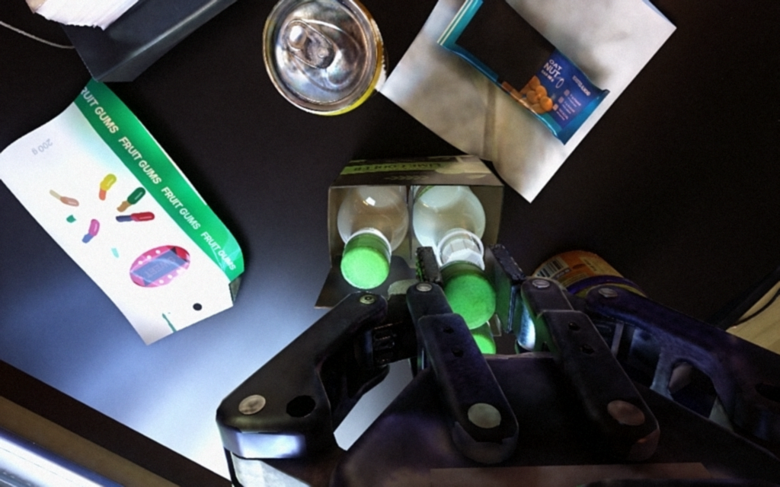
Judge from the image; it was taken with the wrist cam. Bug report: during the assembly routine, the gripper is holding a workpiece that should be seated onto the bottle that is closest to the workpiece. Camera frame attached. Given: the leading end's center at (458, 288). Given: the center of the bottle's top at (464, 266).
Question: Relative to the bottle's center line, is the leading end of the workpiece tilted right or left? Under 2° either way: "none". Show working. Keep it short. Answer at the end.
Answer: Leading end at (458, 288)
10 mm back along its center line: (463, 295)
If it were straight, that would be at (462, 299)
The difference has a component of 2.3 px right
At about 2.44 px/mm, that's 2.3 / 2.44 = 0.9 mm
Its back end leans asin(0.9 / 10) = 5° that way, so its leading end points left
So: Left
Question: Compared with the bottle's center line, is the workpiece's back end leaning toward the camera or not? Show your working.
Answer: Leading end at (458, 288)
10 mm back along its center line: (463, 295)
If it were straight, that would be at (462, 299)
The difference has a component of 4.1 px toward the camera
At about 2.1 px/mm, that's 4.1 / 2.1 = 2.0 mm
Its back end leans asin(2.0 / 10) = 12° that way, so its leading end points away from the camera
So: Yes
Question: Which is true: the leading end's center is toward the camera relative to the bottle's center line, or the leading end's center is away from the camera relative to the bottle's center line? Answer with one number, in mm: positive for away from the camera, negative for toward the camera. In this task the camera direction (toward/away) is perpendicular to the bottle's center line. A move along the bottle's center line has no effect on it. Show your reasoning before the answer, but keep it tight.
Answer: Leading end at (458, 288), bottle at (464, 266)
Gap along the axis ≈ 31.9 mm
Pushed straight on, it lands at (450, 257)
Its miss has a component of 12.7 px toward the camera
Scale that way ≈ 1.75 px/mm
Offset = 12.7 / 1.75 = 7.3 mm
So: -7.3
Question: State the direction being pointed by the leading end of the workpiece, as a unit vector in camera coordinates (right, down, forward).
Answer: [0.00, -0.18, 0.98]
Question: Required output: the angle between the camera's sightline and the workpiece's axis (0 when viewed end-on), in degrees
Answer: 19°
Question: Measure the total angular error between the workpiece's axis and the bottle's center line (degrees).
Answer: 12°
